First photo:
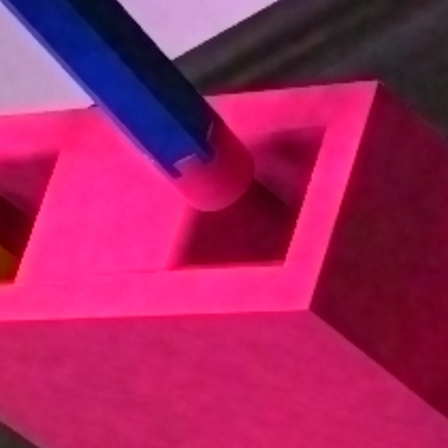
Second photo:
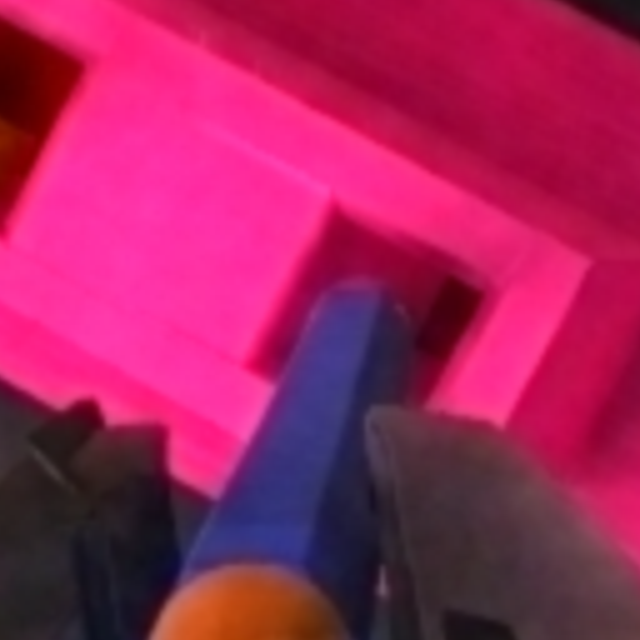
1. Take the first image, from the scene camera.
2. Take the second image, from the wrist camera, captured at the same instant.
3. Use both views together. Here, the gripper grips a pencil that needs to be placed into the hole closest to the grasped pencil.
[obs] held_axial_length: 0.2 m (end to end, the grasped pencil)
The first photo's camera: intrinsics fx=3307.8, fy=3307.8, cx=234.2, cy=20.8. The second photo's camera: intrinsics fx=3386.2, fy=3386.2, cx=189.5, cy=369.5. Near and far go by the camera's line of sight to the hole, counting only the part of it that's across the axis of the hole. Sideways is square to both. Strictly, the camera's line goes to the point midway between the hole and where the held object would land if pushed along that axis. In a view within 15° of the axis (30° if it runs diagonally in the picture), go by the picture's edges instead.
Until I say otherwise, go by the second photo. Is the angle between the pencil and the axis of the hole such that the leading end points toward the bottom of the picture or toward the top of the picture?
Up
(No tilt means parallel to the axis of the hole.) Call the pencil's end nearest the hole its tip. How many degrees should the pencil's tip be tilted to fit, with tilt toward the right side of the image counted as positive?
9°
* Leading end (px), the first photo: (222, 180)
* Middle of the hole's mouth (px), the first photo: (245, 198)
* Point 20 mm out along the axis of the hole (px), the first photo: (153, 123)
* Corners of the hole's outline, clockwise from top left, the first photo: (211, 138), (323, 128), (281, 262), (168, 267)
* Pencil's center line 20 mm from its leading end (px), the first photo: (151, 102)
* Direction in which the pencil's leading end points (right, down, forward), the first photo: [0.45, 0.53, 0.72]
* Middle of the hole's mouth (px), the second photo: (372, 326)
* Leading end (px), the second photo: (362, 327)
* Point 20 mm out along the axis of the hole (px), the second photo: (333, 329)
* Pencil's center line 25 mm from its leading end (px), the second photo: (354, 351)
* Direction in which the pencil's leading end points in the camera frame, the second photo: [0.08, -0.10, 0.99]
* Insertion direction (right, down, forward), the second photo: [0.24, -0.03, 0.97]
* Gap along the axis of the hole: 5.1 mm
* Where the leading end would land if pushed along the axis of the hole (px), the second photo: (371, 326)
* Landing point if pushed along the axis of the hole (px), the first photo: (245, 198)
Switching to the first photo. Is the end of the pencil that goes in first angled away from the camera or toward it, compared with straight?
away
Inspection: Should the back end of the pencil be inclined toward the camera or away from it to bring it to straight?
The back end should be inclined 9° away from the camera.
